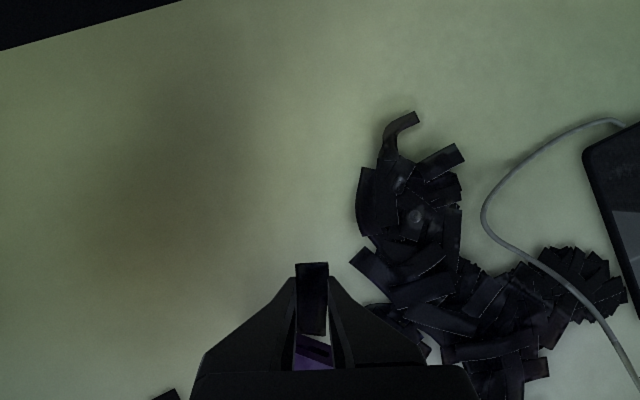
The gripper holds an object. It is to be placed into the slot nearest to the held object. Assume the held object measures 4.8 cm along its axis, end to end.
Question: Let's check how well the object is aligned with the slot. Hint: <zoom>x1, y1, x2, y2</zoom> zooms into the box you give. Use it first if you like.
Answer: <zoom>260, 250, 390, 380</zoom>
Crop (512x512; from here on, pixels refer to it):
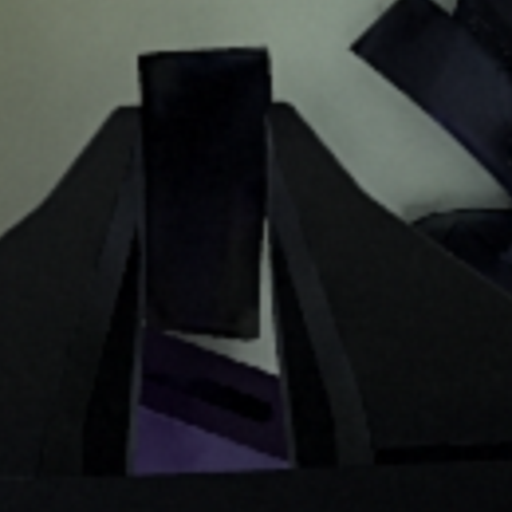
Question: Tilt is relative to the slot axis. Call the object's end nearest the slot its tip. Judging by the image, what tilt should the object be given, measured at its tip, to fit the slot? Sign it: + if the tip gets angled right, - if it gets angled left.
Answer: -12.4°
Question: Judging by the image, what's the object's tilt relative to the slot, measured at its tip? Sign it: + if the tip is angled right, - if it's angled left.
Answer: 12.4°
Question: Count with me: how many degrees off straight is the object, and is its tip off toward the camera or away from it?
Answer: 8.8 degrees, away from the camera.
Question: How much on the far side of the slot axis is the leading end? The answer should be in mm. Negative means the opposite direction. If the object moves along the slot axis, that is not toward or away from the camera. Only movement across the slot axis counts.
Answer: 5.7
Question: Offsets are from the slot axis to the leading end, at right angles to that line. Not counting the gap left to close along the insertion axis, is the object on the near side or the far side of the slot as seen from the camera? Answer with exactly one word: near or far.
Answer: far
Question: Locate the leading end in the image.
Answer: (201, 334)
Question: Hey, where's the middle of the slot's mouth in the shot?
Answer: (208, 390)
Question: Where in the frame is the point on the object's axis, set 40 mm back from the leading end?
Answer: (212, 102)
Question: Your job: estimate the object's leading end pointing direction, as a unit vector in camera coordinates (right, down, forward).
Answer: [-0.04, 0.88, 0.48]
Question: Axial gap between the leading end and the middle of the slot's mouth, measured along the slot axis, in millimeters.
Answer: 2.9 mm
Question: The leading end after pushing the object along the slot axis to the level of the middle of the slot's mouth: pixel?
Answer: (195, 350)
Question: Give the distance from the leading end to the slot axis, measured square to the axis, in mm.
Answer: 6.7 mm
